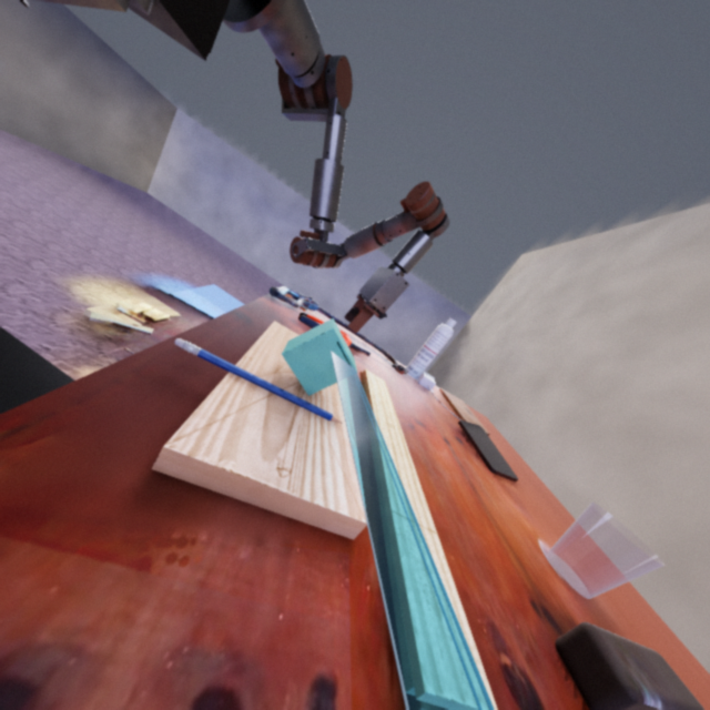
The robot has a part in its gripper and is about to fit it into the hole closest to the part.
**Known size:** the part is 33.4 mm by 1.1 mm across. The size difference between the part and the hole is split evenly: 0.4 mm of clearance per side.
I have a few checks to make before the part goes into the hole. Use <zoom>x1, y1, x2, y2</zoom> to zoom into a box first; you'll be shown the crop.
<zoom>290, 300, 410, 420</zoom>
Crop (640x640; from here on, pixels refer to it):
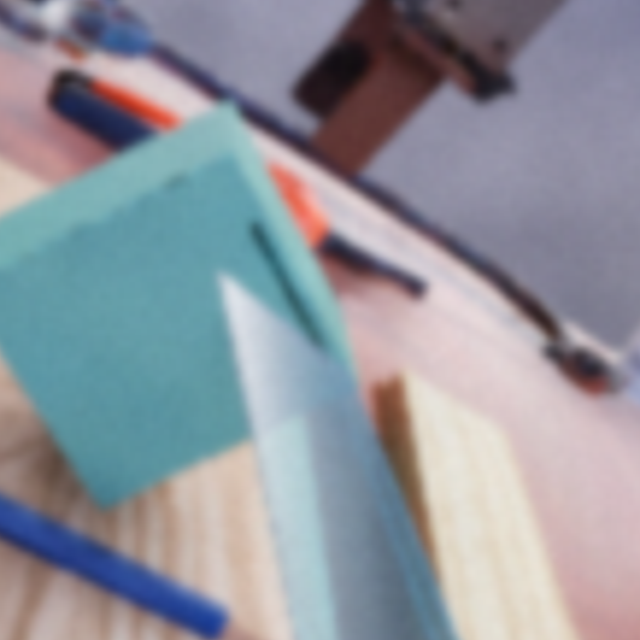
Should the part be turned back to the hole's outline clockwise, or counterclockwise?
clockwise
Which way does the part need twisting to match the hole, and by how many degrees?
Clockwise, 22°
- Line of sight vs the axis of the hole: 21°
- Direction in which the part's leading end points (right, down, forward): [-0.16, -0.34, 0.93]
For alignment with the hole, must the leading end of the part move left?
No
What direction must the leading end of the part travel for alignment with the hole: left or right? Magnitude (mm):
Right, 2.2 mm
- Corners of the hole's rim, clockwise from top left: (249, 226), (257, 222), (333, 362), (325, 366)
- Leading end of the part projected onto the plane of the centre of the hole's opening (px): (281, 296)
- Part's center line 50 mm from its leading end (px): (322, 441)
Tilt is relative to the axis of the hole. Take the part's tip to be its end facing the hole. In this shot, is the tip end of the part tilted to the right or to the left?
It's tilted to the left.
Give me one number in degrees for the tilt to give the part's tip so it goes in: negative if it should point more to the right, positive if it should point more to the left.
-4°
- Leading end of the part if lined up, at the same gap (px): (296, 324)
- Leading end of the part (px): (284, 324)
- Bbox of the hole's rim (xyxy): [249, 222, 333, 366]
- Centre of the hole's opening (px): (292, 296)
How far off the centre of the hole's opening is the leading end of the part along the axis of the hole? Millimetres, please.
Unclear from this far: roughly 5 to 33 mm. A closer look would settle it.
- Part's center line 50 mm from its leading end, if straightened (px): (300, 445)
